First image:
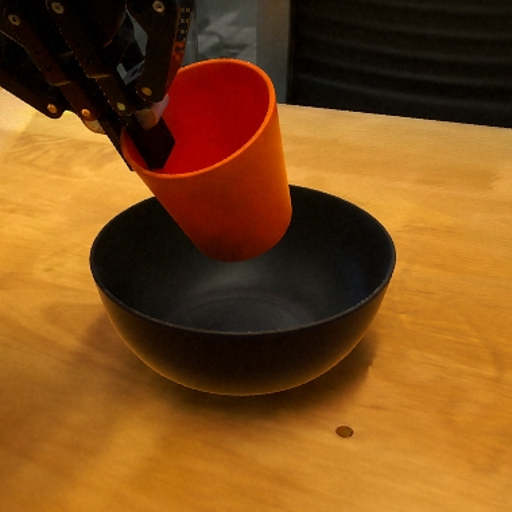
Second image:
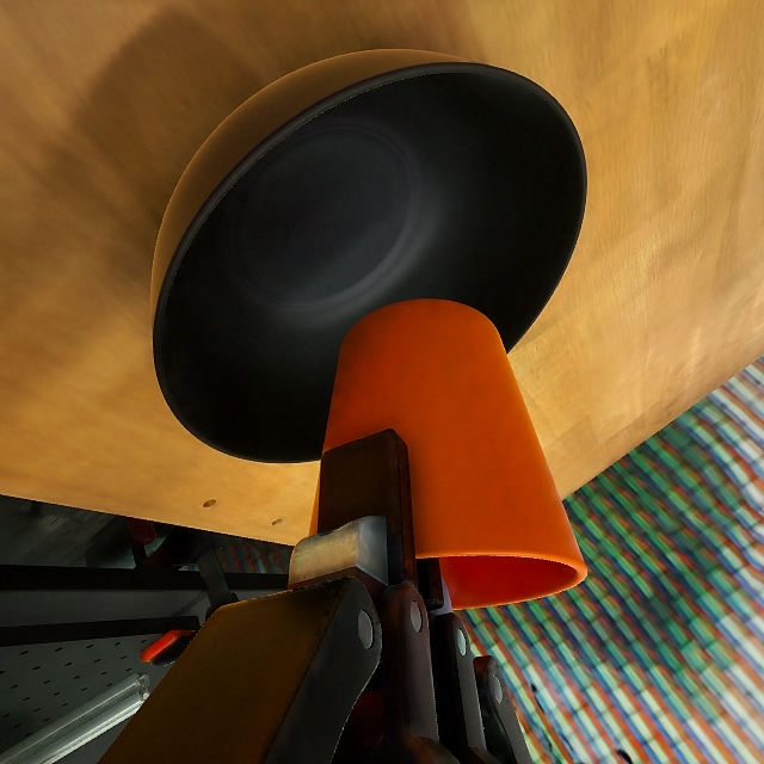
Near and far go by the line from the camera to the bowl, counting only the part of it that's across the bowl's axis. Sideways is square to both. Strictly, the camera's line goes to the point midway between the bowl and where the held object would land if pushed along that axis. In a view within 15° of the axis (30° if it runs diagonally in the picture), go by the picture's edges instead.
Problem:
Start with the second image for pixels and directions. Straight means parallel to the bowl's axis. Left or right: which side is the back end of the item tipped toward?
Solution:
Left
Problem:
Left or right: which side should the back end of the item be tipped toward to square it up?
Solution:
Right
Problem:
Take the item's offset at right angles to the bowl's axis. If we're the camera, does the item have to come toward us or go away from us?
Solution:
toward us
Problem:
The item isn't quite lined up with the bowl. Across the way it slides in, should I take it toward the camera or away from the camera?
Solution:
toward
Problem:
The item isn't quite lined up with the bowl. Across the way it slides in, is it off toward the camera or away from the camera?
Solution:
away
